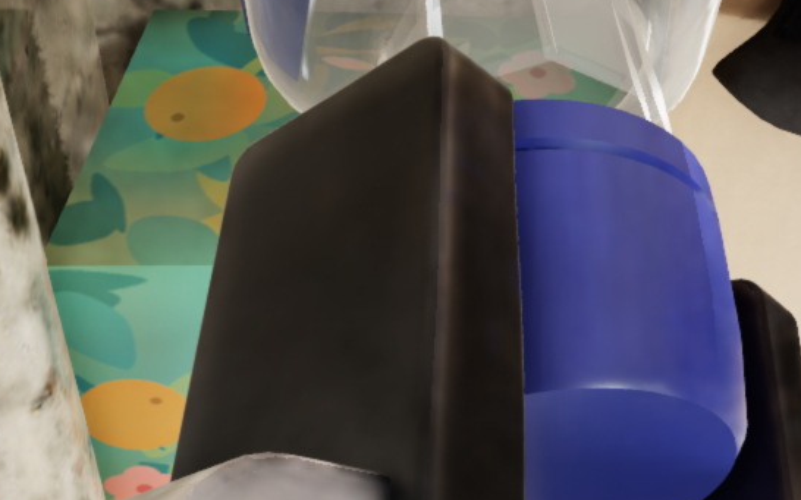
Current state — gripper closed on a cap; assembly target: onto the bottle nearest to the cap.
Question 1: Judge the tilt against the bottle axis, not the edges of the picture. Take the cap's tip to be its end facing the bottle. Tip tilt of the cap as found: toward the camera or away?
As found, the tip is tilted 11° toward the camera.
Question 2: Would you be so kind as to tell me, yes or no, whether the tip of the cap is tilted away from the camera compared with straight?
No
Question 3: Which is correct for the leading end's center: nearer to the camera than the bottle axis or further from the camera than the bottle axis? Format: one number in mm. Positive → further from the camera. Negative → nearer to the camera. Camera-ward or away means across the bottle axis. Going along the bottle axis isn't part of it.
+0.4
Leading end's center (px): [513, 226]
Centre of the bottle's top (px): [532, 176]
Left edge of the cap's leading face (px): [318, 258]
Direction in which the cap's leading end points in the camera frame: [-0.12, -0.73, 0.68]
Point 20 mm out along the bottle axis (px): [565, 357]
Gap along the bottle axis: 5.3 mm
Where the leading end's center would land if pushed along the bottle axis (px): [507, 184]
